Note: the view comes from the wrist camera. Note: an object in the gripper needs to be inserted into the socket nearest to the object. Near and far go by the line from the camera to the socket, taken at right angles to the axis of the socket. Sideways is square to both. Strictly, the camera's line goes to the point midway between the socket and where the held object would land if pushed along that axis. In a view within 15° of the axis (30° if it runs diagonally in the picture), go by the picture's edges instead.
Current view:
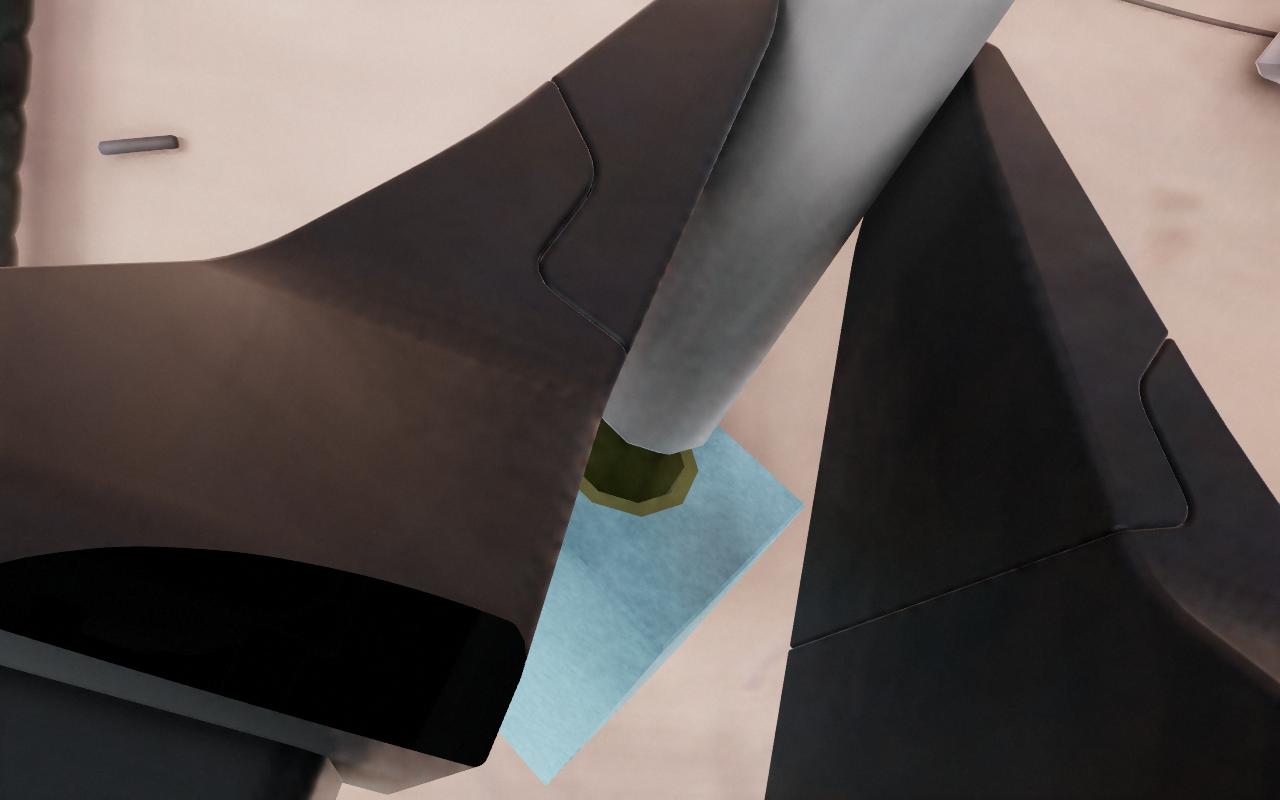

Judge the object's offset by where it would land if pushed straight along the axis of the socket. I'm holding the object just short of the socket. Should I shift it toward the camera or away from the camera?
I should shift it away from the camera.
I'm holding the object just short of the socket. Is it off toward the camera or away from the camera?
It's off toward the camera.
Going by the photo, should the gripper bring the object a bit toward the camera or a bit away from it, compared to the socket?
A bit away from the camera, 3 mm.
